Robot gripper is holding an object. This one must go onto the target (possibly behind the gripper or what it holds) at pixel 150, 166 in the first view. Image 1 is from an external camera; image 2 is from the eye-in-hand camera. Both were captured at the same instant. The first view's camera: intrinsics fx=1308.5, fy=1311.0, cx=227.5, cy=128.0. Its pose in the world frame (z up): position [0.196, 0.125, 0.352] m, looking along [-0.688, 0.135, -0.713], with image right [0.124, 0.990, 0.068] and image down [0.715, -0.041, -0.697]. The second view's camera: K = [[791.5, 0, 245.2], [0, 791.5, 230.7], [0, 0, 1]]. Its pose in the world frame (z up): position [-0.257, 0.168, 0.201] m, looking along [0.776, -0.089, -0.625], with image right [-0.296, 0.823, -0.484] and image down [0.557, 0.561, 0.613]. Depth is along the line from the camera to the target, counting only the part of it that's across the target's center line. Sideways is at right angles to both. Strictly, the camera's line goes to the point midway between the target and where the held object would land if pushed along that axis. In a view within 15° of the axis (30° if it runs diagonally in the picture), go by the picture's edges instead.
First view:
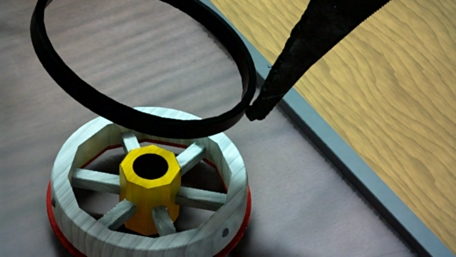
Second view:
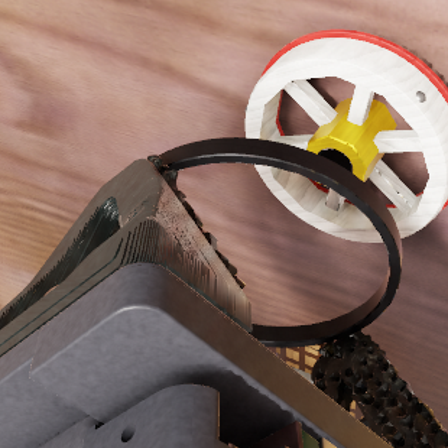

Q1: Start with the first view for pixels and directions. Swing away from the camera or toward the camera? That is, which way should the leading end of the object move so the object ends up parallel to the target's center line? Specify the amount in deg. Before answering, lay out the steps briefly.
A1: Leading end at [142, 57]
10 mm back along its center line: [153, 32]
If it were straight, that would be at [143, 32]
The difference has a component of 2.0 px away from the camera
At about 2.19 px/mm, that's 2.0 / 2.19 = 0.9 mm
Its back end leans asin(0.9 / 10) = 5° that way, so its leading end points toward the camera
Final answer: Away, 5°

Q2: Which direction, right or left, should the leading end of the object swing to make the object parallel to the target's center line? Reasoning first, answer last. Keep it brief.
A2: Leading end at [142, 57]
10 mm back along its center line: [153, 32]
If it were straight, that would be at [143, 32]
The difference has a component of 10.5 px right
At about 3.3 px/mm, that's 10.5 / 3.3 = 3.2 mm
Its back end leans asin(3.2 / 10) = 19° that way, so its leading end points left
Final answer: Right

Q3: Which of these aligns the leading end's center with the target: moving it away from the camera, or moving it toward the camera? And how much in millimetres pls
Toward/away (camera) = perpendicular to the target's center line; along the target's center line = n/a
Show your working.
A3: The first view: leading end at [142, 57], target at [150, 166]
The second view: leading end at [257, 246], target at [333, 164]
Let g be the gap along the axis, d the offset away from the first view's camera, and s the offset to the right in the first view
s ≈ -3.6 mm
In the first view it looks 33.4 mm out along the axis: 0.68 g + 0.74 d = 33.4
In the second view it looks 27.7 mm out along the axis: 0.69 g - 0.72 d + 0.03 s = 27.7
Solving: g = 44.6 mm, d = 4.1 mm
Final answer: Toward, 4.1 mm
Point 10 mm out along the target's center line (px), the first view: [150, 145]
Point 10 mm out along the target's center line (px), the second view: [319, 184]
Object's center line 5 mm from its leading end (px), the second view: [253, 260]
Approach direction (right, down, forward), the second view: [0.48, -0.61, 0.62]
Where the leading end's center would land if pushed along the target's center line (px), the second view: [331, 149]
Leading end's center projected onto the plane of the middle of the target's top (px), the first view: [139, 156]

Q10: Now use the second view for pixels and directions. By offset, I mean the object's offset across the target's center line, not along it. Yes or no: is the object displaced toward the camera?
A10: Yes

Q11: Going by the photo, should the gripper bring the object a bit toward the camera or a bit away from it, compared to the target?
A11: A bit away from the camera, 4.4 mm.

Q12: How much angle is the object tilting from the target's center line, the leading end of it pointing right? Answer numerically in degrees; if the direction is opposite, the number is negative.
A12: -19

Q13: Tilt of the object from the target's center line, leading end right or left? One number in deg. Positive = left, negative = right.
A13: 19

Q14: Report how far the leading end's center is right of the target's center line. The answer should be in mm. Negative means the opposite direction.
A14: -3.4

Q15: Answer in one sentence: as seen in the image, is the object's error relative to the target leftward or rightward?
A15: Its error is leftward.
